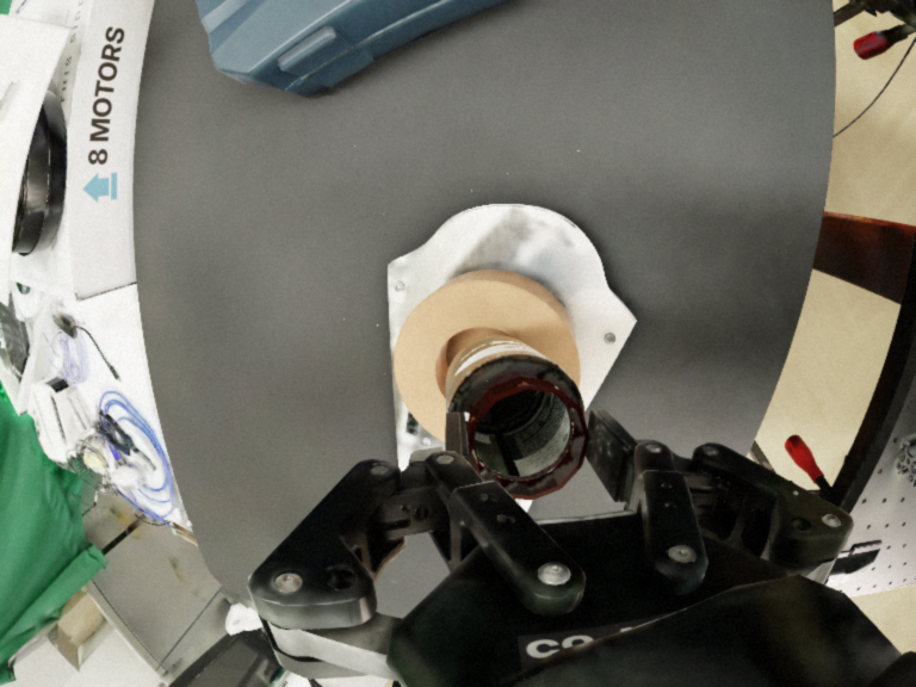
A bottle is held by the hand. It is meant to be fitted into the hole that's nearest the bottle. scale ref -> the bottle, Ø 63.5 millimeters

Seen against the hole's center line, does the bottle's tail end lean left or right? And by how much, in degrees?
Right, 10°
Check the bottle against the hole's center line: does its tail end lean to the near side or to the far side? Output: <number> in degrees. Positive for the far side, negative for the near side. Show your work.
Leading end at (495, 383)
50 mm back along its center line: (506, 403)
If it were straight, that would be at (482, 422)
The difference has a component of 23.3 px to the near side
At about 1.63 px/mm, that's 23.3 / 1.63 = 14.3 mm
Its tail end leans asin(14.3 / 50) = 17° that way, so its leading end points to the far side
Answer: -17
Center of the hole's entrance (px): (483, 375)
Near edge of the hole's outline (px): (500, 330)
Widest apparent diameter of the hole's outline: 100 px
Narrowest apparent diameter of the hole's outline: 90 px
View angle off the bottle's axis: 14°
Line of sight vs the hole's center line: 25°
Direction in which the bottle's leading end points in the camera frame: [-0.03, -0.12, 0.99]
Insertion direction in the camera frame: [0.22, -0.33, 0.92]
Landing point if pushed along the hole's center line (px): (497, 376)
